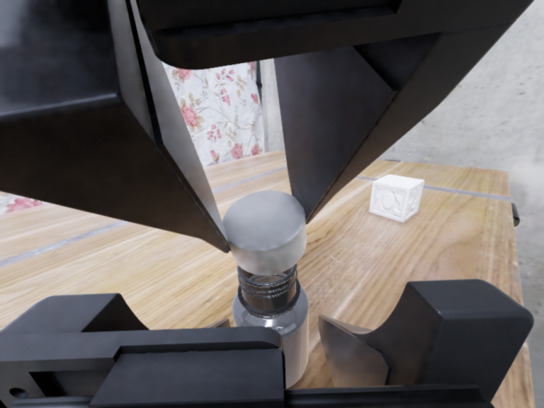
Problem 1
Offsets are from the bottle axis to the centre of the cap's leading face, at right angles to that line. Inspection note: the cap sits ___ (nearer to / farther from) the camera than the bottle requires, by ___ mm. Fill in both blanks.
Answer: Nearer to, 6 mm
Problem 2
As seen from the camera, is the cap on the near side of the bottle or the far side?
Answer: near
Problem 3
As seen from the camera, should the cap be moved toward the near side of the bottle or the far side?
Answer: far
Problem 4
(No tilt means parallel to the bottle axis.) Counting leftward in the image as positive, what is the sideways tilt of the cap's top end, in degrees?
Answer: 5°
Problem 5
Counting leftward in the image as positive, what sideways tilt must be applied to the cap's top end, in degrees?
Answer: -5°
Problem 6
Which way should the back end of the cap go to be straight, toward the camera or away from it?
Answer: Away from the camera, by 18°.
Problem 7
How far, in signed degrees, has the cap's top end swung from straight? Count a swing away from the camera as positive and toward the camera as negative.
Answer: -18°
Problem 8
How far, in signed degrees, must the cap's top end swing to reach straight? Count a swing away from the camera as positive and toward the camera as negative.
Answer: +18°
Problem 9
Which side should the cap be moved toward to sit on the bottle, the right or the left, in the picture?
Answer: left
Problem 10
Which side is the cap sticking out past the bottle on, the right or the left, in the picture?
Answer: right
